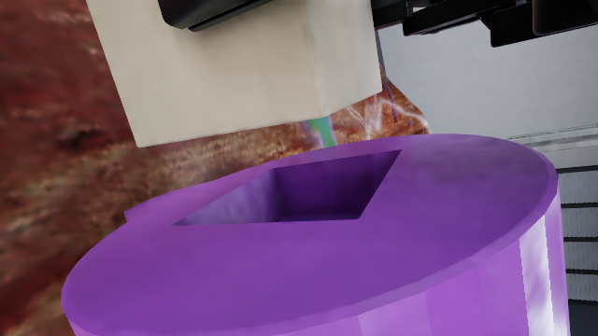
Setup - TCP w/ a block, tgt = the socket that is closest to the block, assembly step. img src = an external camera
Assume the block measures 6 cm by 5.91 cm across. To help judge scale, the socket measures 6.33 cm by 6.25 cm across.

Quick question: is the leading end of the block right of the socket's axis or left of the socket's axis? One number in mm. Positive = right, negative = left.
-2.0
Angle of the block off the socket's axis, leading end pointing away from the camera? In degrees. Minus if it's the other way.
2
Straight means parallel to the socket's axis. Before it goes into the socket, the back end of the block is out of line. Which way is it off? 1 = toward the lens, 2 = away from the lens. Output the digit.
1
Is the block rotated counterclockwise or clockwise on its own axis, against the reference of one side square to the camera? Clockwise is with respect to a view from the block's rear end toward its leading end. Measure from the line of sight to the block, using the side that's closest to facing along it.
clockwise
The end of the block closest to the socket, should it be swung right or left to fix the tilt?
It should be swung right.
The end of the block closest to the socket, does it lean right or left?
It leans left.
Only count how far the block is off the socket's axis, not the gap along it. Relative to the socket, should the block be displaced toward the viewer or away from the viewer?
Away from the viewer
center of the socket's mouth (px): [298, 183]
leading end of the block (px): [274, 116]
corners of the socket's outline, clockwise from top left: [169, 226], [273, 168], [402, 149], [358, 219]
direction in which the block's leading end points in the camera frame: [0.21, 0.95, 0.24]
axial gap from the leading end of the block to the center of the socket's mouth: 24.7 mm
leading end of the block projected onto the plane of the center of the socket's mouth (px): [293, 187]
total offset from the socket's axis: 3.9 mm
